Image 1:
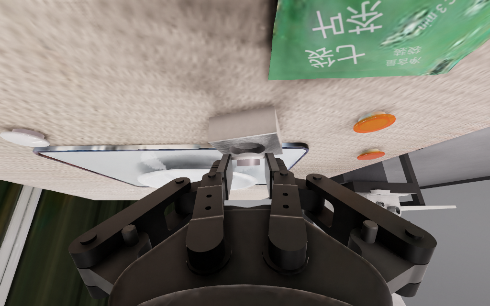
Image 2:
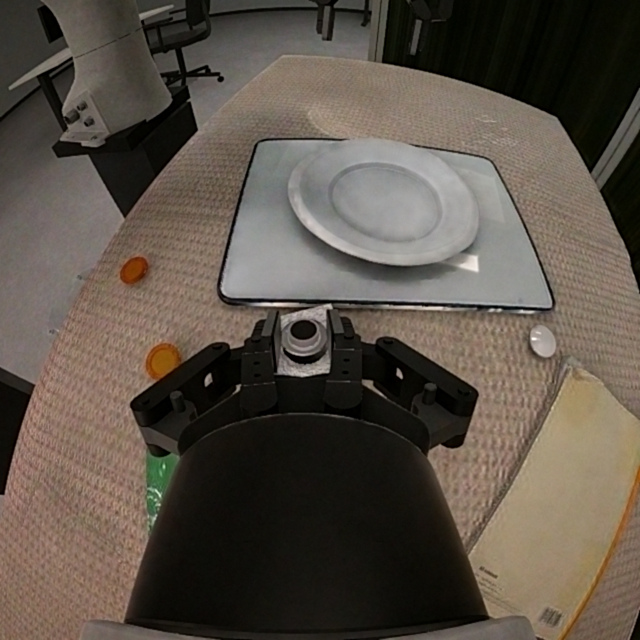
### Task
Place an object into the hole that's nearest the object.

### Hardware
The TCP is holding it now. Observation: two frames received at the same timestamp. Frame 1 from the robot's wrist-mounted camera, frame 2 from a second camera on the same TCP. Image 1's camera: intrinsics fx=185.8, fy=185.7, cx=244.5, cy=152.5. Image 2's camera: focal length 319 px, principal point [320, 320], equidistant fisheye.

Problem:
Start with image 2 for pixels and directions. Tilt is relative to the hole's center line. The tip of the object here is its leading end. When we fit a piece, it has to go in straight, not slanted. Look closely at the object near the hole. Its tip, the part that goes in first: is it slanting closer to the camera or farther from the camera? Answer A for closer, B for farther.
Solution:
A
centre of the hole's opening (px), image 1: [247, 149]
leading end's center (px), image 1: [247, 152]
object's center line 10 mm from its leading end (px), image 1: [248, 164]
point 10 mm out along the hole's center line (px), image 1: [247, 160]
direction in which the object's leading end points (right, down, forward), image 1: [-0.05, -1.00, 0.04]
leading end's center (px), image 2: [304, 341]
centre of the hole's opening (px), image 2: [305, 342]
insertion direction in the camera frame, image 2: [-0.01, 0.45, 0.89]
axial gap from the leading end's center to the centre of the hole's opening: 3.0 mm
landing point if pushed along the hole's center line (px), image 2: [304, 342]
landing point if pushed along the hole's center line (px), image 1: [247, 149]
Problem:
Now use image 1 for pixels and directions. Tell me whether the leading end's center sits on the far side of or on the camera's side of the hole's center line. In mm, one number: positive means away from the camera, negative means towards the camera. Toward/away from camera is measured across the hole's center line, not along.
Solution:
-0.6
